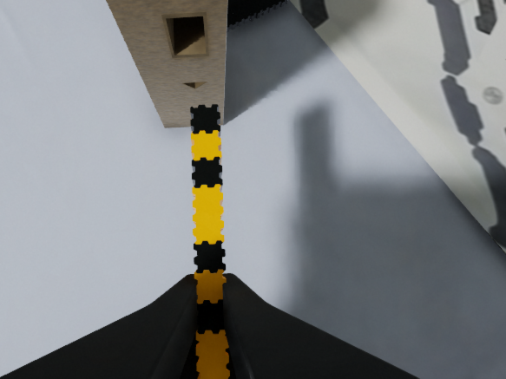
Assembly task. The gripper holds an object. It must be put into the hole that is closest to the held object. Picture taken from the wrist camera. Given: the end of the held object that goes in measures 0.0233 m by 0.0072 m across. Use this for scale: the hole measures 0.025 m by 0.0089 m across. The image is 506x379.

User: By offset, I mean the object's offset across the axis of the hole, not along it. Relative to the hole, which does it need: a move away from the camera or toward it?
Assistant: toward

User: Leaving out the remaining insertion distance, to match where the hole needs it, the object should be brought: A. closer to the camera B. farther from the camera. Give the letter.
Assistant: A

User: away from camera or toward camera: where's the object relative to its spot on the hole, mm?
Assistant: away from camera, 4.6 mm

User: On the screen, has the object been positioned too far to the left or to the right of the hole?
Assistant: It has been positioned too far to the right.
